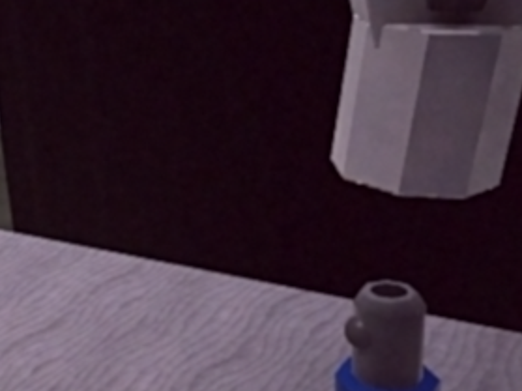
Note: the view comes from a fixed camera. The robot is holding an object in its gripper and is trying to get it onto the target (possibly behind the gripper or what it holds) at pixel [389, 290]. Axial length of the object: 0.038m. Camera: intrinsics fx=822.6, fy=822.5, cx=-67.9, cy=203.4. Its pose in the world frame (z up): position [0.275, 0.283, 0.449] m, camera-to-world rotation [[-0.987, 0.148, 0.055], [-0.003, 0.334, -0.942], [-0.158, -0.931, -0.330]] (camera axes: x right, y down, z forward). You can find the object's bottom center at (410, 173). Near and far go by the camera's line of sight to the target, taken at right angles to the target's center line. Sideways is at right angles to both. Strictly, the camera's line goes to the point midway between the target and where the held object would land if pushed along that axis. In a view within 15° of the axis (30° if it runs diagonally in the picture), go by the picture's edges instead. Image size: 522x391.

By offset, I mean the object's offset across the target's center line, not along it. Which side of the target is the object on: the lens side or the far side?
the lens side
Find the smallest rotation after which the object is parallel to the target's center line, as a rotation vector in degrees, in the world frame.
[2, 7, 0]
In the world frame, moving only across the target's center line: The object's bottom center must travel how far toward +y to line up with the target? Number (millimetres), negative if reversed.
-7.1
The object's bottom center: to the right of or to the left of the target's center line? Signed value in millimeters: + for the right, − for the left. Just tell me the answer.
+1.9
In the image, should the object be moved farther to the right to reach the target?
No
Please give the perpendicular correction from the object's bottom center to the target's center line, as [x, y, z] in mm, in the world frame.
[-1.7, -7.1, 0.0]
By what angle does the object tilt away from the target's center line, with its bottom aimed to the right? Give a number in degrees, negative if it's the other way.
-7.6
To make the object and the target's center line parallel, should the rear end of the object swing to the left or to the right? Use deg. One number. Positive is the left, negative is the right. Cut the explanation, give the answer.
+7.6
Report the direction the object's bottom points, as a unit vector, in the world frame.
[0.13, -0.04, -0.99]
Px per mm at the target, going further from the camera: 3.4
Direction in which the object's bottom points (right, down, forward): [0.03, 0.93, 0.37]
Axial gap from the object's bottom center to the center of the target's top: 19.1 mm
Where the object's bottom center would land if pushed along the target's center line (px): (405, 317)
